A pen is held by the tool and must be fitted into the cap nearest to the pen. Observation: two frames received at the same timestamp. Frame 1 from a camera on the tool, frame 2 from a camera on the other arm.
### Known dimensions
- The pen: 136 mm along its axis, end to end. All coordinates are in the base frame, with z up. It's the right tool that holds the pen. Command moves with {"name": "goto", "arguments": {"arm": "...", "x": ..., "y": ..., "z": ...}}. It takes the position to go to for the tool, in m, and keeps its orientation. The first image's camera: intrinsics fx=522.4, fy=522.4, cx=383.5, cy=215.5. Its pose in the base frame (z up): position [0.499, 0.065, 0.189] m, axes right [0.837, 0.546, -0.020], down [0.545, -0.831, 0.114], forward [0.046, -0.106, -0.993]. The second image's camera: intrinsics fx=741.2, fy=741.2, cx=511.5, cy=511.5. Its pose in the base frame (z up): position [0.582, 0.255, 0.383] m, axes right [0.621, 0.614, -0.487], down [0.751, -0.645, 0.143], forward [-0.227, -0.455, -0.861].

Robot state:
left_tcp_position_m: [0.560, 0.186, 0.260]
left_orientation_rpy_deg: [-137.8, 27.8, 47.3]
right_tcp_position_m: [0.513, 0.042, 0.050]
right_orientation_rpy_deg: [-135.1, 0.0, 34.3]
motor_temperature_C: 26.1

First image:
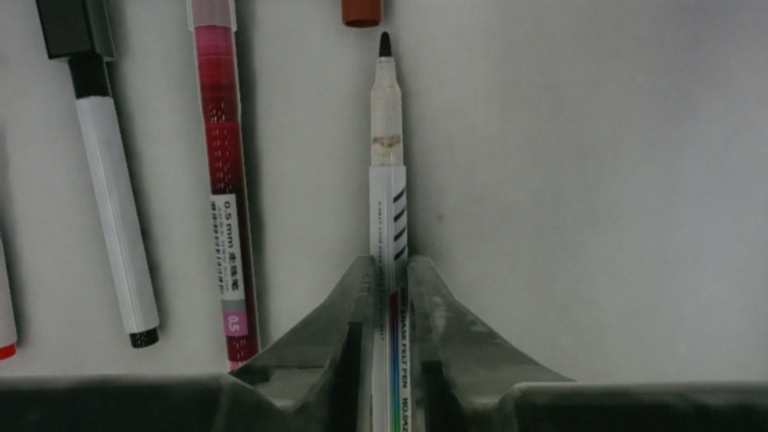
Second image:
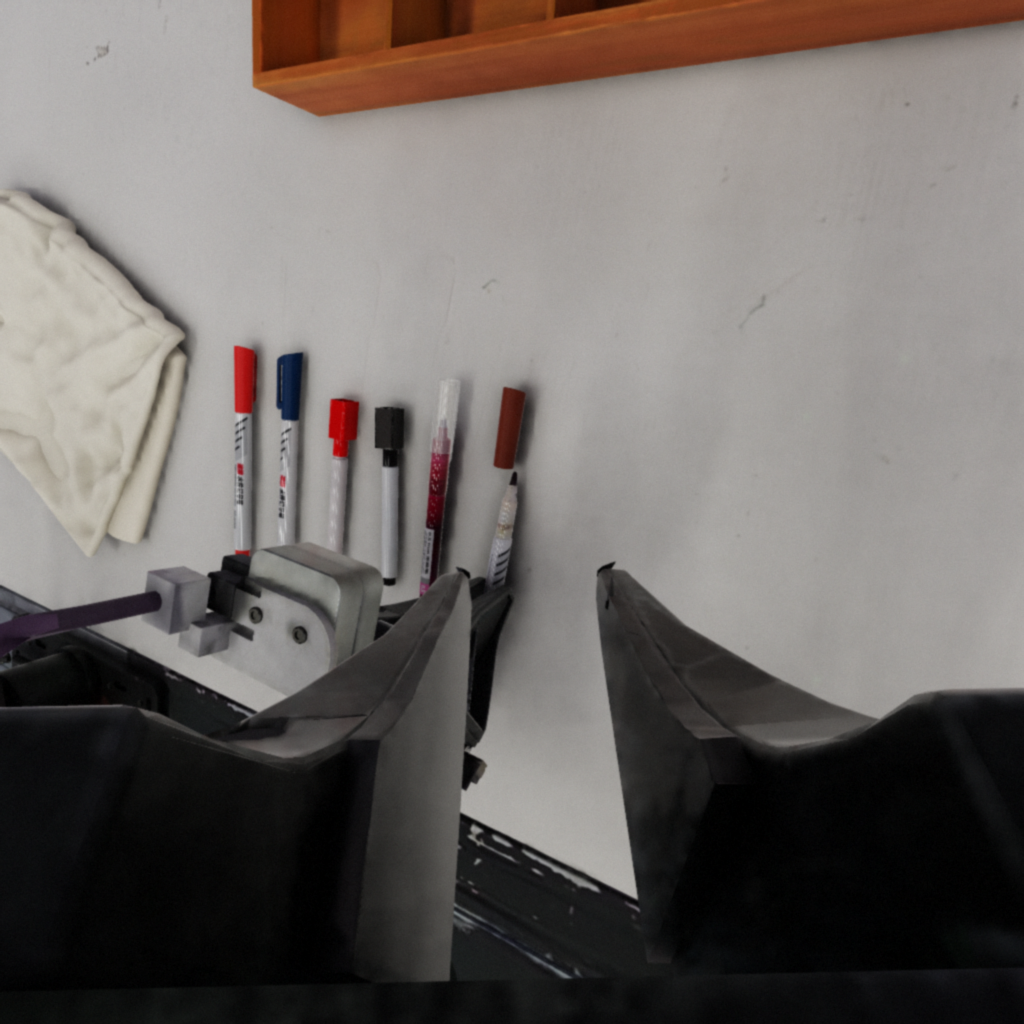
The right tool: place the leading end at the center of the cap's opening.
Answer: {"name": "goto", "arguments": {"arm": "right", "x": 0.507, "y": 0.040, "z": 0.053}}
